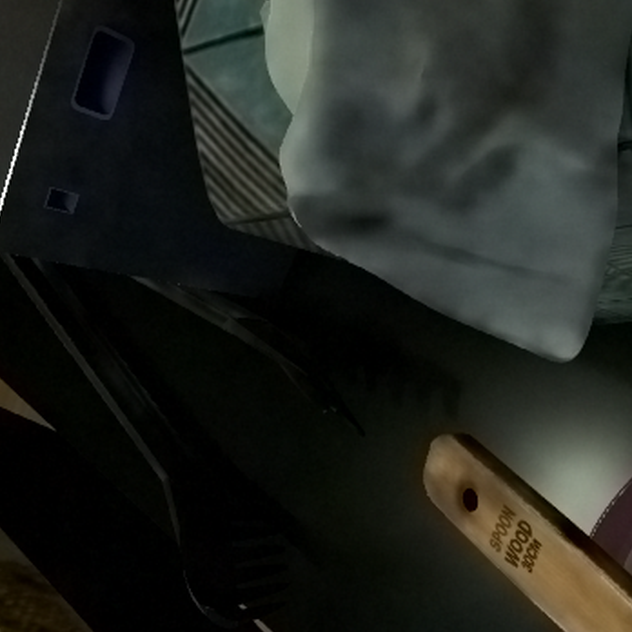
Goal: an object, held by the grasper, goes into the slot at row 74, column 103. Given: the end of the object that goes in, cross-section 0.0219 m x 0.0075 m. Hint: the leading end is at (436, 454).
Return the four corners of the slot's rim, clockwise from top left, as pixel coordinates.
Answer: (96, 28), (133, 45), (109, 117), (72, 103)

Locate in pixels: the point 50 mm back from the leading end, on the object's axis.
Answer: (551, 561)

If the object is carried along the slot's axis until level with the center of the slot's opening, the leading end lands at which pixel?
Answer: (97, 140)

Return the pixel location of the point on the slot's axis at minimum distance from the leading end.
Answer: (462, 396)

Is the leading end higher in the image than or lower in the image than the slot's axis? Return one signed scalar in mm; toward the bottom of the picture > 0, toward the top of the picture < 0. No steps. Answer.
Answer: +16

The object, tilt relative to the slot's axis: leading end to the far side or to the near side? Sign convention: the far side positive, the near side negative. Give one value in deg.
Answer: +15.0

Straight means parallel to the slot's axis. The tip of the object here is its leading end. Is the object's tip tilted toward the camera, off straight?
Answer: No.

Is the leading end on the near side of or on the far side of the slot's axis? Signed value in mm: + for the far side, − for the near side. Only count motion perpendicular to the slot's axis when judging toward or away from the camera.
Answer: +13

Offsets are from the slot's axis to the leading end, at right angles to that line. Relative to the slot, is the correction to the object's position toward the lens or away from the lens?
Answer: Toward the lens

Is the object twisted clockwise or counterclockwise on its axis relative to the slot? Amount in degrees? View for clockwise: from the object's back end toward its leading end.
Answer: counterclockwise, 8.8°
